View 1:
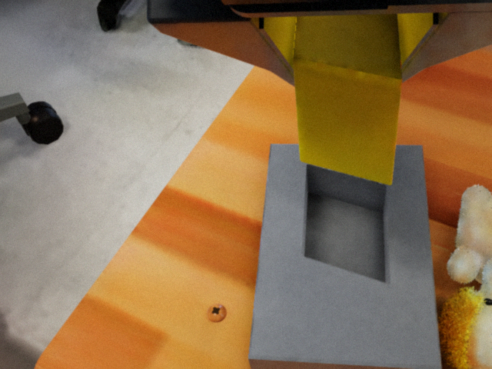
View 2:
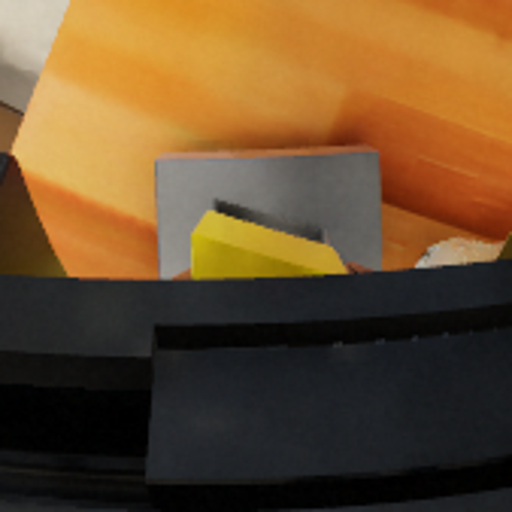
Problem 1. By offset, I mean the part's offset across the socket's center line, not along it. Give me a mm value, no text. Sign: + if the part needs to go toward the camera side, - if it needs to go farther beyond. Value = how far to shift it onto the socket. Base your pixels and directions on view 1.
5.2

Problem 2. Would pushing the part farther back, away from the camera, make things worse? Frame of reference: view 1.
Yes

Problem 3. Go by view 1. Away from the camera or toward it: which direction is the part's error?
Away from the camera.

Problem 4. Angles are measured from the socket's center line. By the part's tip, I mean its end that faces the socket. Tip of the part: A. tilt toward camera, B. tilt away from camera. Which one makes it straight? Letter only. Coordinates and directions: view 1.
B

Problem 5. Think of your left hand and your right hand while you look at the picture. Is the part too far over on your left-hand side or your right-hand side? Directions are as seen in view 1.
It's too far over on the left-hand side.

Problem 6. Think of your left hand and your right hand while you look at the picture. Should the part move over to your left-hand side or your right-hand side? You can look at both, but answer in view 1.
It should move over to the right-hand side.

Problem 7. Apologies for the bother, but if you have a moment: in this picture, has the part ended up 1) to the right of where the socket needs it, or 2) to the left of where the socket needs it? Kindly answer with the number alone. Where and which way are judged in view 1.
2
